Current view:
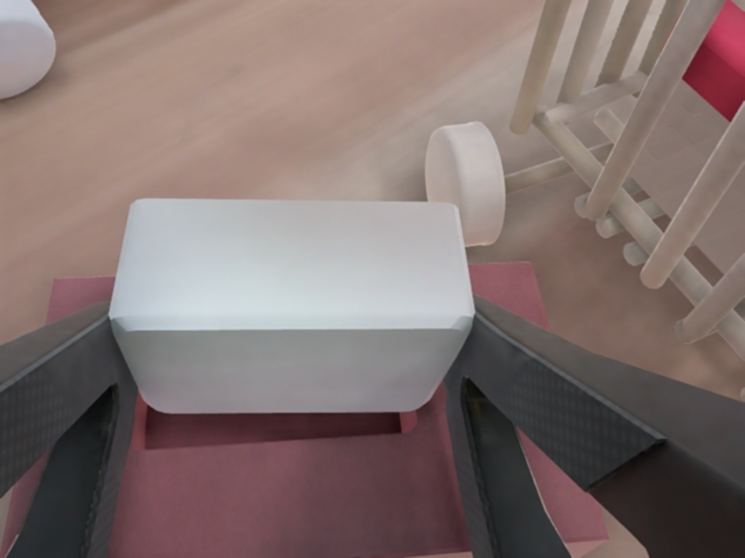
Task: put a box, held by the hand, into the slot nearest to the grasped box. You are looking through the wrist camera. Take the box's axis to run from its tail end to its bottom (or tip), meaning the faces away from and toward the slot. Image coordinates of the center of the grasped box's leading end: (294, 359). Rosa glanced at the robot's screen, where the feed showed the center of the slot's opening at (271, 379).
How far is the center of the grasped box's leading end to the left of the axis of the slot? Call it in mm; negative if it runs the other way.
-5
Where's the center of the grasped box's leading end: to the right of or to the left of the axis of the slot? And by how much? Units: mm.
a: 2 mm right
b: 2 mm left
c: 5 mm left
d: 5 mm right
d
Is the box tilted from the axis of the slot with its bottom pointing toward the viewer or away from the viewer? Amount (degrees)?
toward, 1°
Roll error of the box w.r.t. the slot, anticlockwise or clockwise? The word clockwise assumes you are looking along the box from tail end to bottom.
clockwise
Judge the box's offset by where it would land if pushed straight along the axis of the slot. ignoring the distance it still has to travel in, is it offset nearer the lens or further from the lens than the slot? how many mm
further from the lens, 2 mm
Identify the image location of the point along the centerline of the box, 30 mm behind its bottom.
(291, 264)
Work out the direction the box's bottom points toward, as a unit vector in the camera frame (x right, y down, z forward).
[-0.08, 0.56, 0.82]
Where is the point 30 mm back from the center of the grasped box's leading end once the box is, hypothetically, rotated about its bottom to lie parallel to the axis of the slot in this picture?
(291, 266)
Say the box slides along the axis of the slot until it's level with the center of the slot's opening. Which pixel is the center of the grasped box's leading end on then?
(295, 368)
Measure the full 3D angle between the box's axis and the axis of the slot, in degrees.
1°
